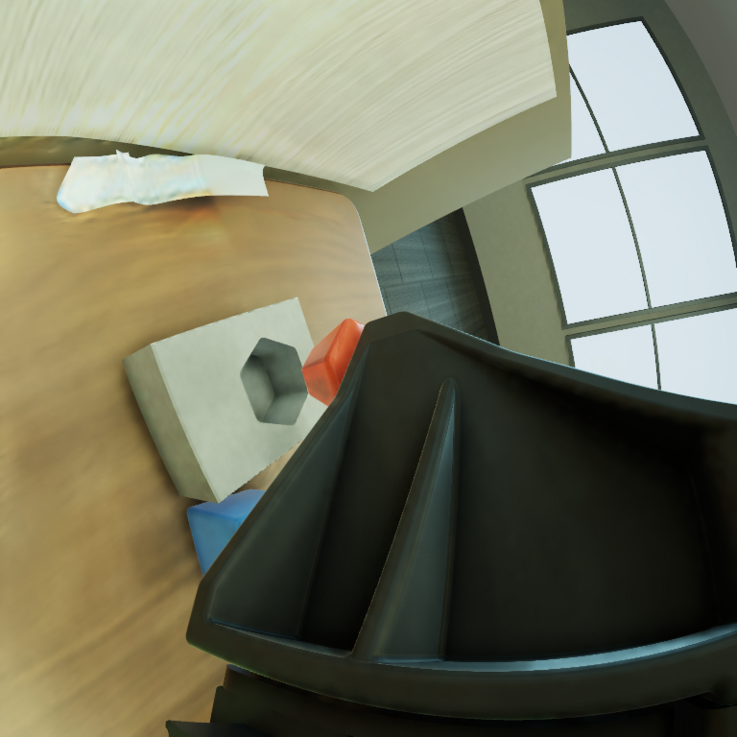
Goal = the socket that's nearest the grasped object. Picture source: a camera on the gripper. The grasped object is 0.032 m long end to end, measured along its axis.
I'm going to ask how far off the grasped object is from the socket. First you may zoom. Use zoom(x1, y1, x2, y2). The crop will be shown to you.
zoom(180, 270, 370, 460)
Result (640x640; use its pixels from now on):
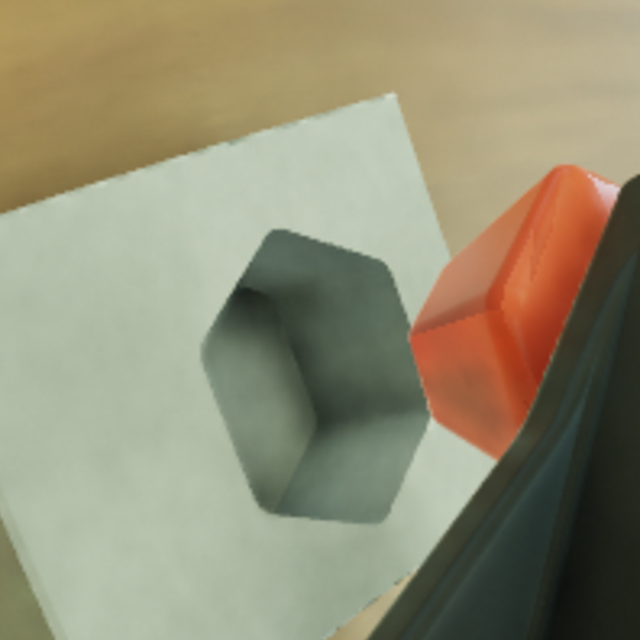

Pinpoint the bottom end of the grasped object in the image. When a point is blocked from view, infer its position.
[465, 351]

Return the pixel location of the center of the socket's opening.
[327, 379]

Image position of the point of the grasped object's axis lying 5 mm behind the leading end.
[511, 347]

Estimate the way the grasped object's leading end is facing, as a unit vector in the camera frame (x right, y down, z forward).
[-0.84, 0.07, 0.53]

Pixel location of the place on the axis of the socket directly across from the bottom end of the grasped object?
[483, 348]

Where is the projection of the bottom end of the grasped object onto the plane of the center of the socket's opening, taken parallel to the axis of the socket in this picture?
[309, 382]

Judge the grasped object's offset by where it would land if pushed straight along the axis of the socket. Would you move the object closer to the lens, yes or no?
No

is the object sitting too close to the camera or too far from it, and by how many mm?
too close to the camera, 2 mm
